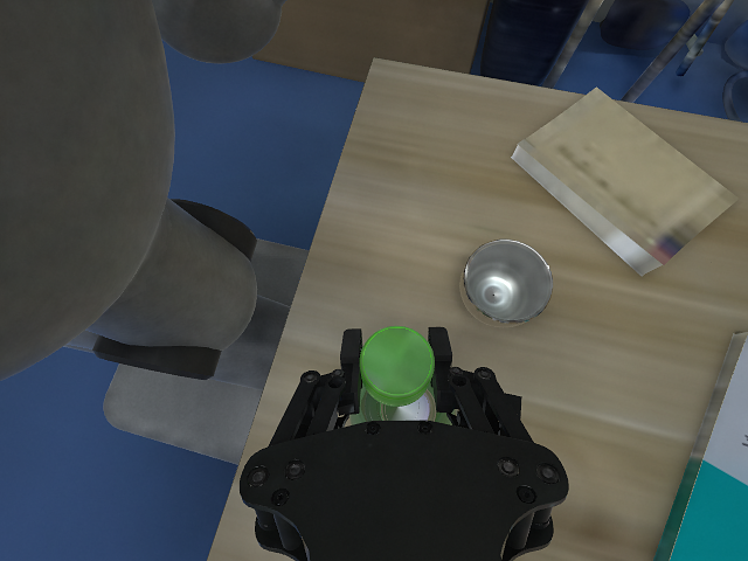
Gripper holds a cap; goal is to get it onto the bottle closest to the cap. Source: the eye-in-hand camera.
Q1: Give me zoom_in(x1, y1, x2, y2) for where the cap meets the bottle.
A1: zoom_in(310, 260, 500, 450)
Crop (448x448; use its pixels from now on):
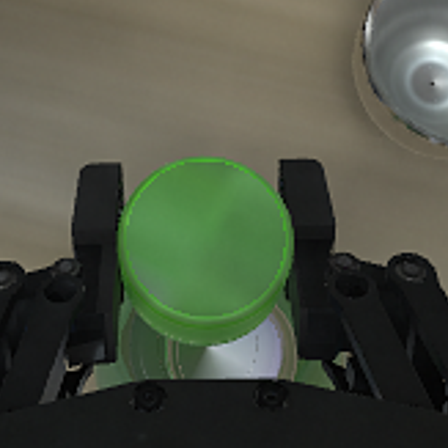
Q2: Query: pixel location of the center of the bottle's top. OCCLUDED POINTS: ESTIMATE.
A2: [233, 352]
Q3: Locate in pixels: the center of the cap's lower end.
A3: [203, 261]
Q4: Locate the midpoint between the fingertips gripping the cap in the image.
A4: [201, 210]
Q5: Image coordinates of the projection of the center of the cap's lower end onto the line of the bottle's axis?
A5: [238, 353]
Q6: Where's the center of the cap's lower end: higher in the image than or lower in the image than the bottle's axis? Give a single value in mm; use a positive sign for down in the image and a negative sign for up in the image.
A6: -15.9
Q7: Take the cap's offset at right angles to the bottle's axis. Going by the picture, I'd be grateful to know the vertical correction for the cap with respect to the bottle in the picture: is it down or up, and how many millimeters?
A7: Down, 15.9 mm
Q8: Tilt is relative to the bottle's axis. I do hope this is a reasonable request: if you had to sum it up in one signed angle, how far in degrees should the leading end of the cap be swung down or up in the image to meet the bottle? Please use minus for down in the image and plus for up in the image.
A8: +9°
